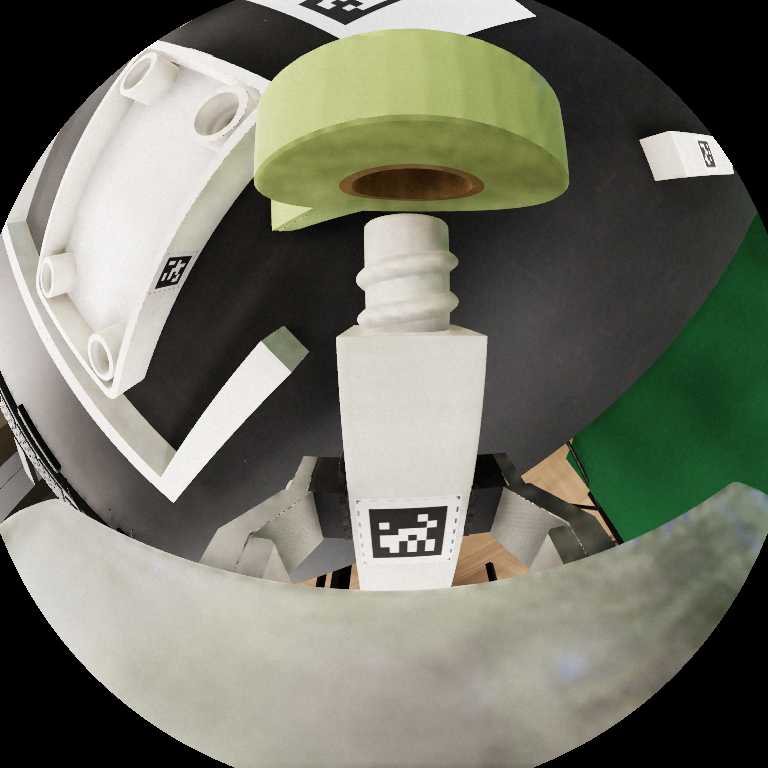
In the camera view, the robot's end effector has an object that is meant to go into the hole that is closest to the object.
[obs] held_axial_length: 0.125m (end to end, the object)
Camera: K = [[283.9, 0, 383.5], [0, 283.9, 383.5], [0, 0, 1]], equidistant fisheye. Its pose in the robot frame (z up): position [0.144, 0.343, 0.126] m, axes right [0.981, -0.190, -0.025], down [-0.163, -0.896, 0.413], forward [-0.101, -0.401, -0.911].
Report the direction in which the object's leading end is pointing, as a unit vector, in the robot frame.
[0.17, 0.98, -0.15]
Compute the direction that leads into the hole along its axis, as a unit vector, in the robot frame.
[0.17, 0.99, 0.00]
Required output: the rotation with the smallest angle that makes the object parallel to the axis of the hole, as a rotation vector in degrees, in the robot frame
[8, -1, 0]
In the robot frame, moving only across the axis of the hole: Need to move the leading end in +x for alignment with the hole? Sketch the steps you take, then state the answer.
Move right ≈ 1.5 mm, along [0.98, -0.17, 0.06]
Move away from the camera ≈ -0.2 mm, along [0.06, -0.01, -1.00]
x: 1.5 × 0.98 + -0.2 × 0.06 = 1.5 mm
So: Yes
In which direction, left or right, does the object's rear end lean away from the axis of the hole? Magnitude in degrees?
1 degree right
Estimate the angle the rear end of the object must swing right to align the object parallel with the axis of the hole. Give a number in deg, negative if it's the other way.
-1
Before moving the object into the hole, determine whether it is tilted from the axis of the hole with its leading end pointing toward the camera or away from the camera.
Away
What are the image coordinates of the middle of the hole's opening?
[411, 186]
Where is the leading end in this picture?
[406, 224]
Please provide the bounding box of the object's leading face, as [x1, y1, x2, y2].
[364, 211, 448, 234]
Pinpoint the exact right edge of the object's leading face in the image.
[447, 225]
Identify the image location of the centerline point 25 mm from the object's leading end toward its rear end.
[407, 325]
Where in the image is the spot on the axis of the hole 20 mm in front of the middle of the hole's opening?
[412, 264]
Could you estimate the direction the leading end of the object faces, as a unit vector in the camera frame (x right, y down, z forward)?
[-0.02, -0.96, -0.28]
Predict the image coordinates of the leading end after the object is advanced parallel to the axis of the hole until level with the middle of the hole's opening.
[405, 186]
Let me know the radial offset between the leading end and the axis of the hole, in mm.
1.6
